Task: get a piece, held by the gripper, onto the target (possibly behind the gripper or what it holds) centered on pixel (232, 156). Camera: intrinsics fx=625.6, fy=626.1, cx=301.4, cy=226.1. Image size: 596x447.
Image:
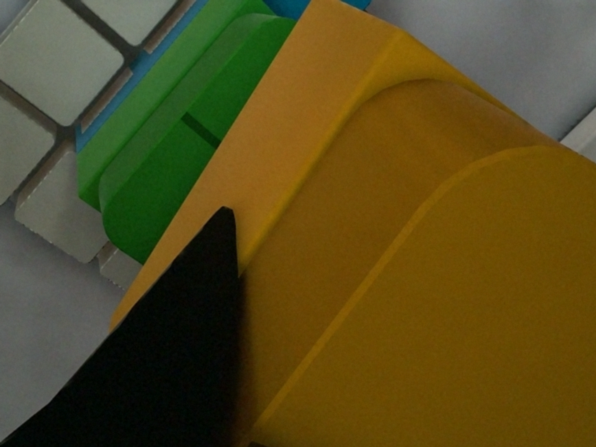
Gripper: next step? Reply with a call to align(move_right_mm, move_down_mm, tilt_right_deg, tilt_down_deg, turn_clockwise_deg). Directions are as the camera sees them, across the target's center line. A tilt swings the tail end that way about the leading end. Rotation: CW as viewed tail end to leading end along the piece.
align(-0.6, -0.9, 10, -4, 11)
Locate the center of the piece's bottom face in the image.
[284, 212]
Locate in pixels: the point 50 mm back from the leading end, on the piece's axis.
[362, 435]
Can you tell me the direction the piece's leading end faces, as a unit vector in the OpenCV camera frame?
[-0.17, -0.42, 0.89]
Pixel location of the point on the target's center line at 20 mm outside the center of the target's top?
[257, 183]
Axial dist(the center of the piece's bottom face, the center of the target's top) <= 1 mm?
No
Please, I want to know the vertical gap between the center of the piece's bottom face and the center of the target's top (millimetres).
34 mm
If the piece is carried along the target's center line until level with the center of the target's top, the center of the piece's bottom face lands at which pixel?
[235, 160]
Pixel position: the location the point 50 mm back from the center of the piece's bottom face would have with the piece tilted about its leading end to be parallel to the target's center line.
[451, 389]
